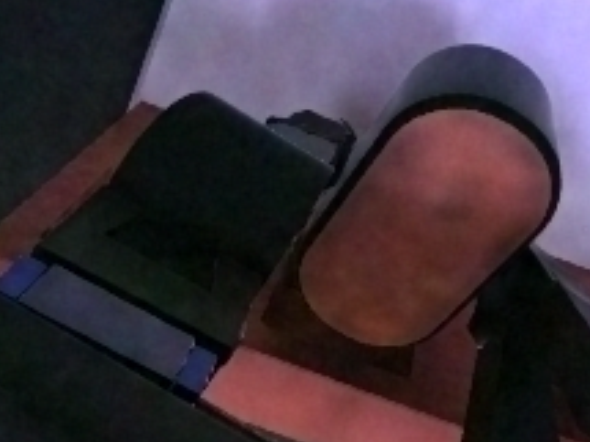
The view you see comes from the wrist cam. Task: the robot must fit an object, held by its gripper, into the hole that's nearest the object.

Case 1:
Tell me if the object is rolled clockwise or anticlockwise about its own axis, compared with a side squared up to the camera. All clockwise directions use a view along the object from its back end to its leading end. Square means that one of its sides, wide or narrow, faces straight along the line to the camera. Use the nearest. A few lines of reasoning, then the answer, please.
Across its leading end, its midline runs from (324, 271) to (375, 303)
Square to the camera, that would run from (326, 267) to (373, 308)
So it's rolled about 14° anticlockwise
Final answer: anticlockwise

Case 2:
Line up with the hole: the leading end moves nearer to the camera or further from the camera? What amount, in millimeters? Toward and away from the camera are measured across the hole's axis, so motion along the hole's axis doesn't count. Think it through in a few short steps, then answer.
Leading end at (349, 287), hole at (349, 299)
Gap along the axis ≈ 6.7 mm
Pushed straight in, it lands at (342, 305)
Its miss has a component of 8.0 px nearer to the camera
Scale that way ≈ 2.81 px/mm
Offset = 8.0 / 2.81 = 2.8 mm
Final answer: further, 2.8 mm

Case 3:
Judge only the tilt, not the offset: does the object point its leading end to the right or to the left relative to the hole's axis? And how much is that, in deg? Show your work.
Leading end at (349, 287)
50 mm back along its center line: (465, 150)
If it were straight, that would be at (419, 129)
The difference has a component of 50.5 px to the right
At about 4.7 px/mm, that's 50.5 / 4.7 = 10.7 mm
Its back end leans asin(10.7 / 50) = 12° that way, so its leading end points to the left
Final answer: left, 12°
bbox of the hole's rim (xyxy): [258, 232, 423, 379]
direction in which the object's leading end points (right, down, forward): [-0.51, 0.71, 0.48]
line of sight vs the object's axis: 49°
